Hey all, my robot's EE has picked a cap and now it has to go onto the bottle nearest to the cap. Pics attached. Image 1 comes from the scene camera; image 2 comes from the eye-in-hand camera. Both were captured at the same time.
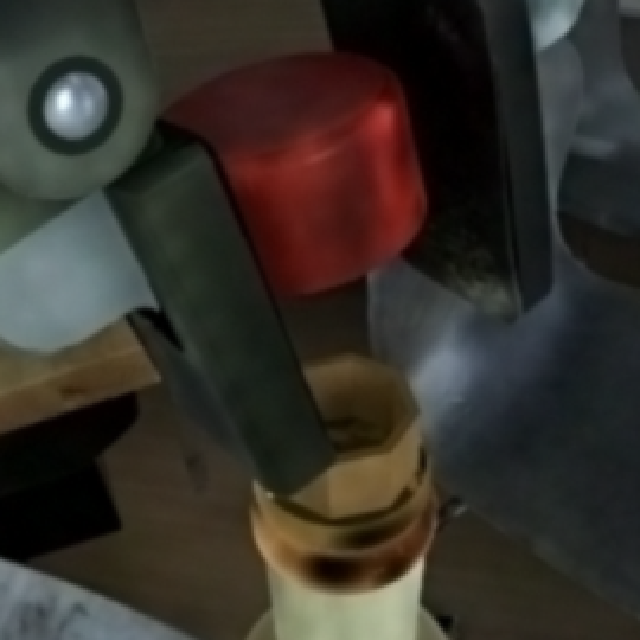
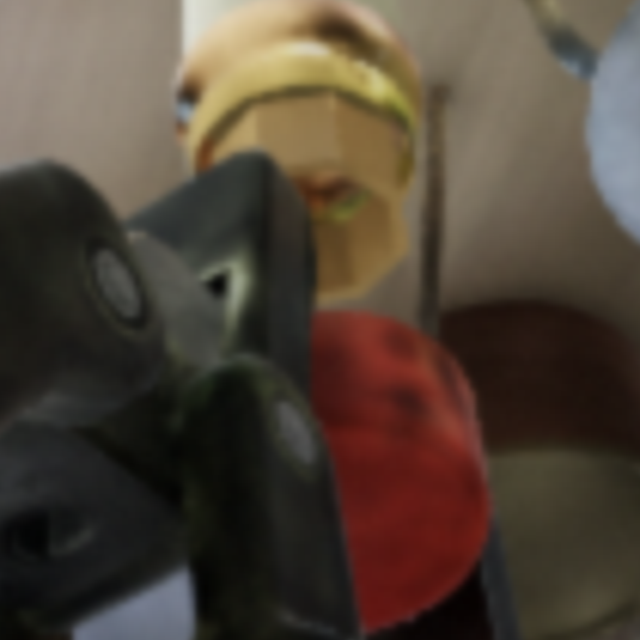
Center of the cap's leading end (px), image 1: [305, 220]
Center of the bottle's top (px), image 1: [340, 405]
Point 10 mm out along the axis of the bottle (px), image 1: [336, 342]
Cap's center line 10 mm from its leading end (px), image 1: [278, 135]
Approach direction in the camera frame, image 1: [0.16, 0.67, 0.72]
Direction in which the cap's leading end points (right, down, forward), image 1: [0.32, 0.64, 0.71]
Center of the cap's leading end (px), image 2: [329, 426]
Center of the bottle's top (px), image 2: [312, 235]
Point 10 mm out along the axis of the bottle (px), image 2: [319, 307]
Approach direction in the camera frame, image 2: [-0.12, -0.56, 0.82]
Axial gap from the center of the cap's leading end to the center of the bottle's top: 26.6 mm
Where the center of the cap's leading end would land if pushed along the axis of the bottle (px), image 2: [309, 219]
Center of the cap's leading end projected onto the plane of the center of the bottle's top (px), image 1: [323, 409]

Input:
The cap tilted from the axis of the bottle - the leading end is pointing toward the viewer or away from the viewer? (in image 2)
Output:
Away

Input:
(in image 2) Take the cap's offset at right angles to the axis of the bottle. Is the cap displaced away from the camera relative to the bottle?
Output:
No
